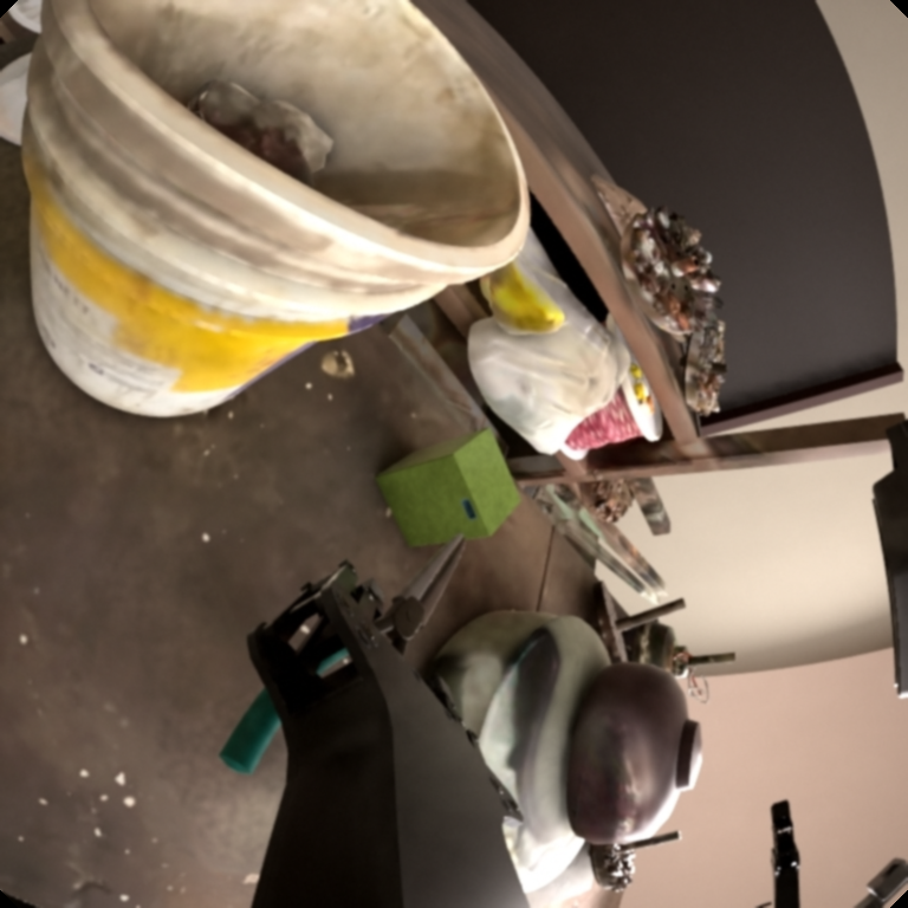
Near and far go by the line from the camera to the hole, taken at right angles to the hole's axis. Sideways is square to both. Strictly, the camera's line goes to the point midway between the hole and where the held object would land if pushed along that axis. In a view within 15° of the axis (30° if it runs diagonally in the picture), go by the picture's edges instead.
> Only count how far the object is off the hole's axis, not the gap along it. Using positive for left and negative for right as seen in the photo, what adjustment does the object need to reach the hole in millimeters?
+9.4 mm
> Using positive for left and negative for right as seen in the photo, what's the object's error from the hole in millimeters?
-9.4 mm
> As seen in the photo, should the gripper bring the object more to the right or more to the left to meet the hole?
It should bring it more to the left.
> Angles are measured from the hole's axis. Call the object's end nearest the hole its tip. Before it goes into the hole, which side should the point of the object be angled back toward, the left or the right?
It should be angled back toward the right.
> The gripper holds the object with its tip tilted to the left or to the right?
The tip is tilted to the left.
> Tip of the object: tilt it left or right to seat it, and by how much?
Right by 5°
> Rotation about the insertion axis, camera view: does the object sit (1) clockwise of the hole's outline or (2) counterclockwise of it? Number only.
2
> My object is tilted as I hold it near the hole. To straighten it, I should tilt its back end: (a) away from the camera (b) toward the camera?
a
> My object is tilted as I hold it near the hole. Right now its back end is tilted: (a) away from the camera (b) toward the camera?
b
